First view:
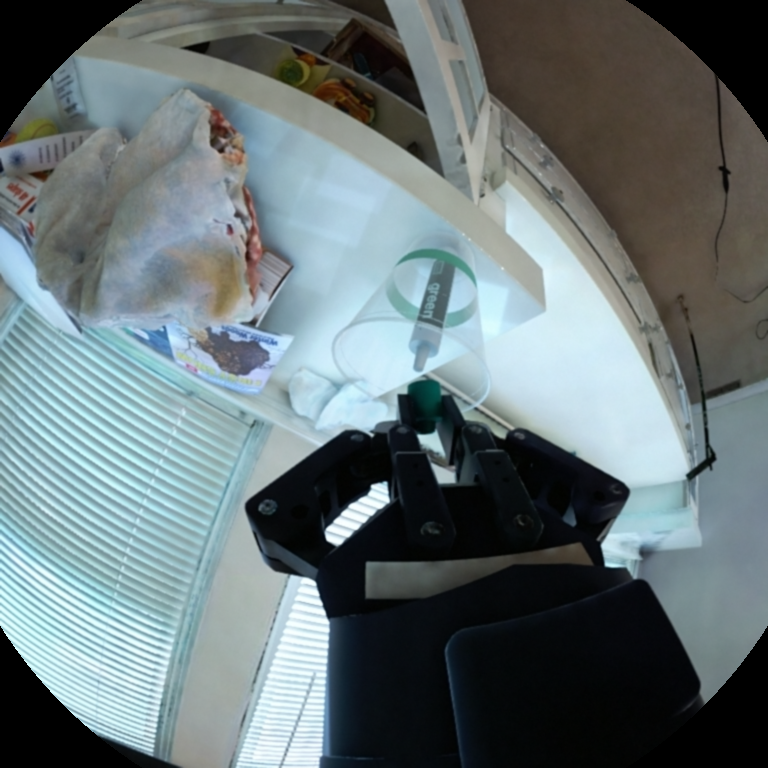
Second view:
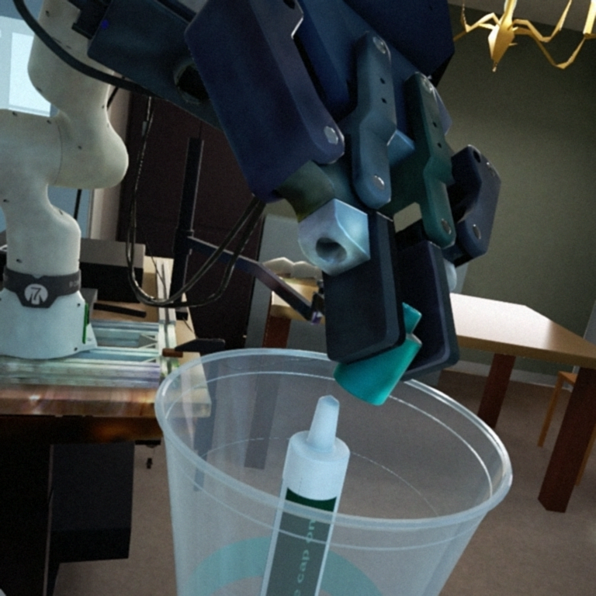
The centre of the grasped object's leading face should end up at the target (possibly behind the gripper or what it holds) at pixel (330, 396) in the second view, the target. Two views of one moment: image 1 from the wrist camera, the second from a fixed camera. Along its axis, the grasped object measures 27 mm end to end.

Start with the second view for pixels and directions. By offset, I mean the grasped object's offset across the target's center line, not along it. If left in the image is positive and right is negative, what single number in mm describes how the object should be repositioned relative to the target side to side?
+6.9 mm

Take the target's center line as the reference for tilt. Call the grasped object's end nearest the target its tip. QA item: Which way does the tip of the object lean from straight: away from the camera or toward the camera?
The tip leans 5° toward the camera.

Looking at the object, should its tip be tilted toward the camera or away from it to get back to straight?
away

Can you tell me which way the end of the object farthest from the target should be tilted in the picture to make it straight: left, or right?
Left

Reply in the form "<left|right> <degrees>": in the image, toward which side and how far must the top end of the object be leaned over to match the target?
left 18
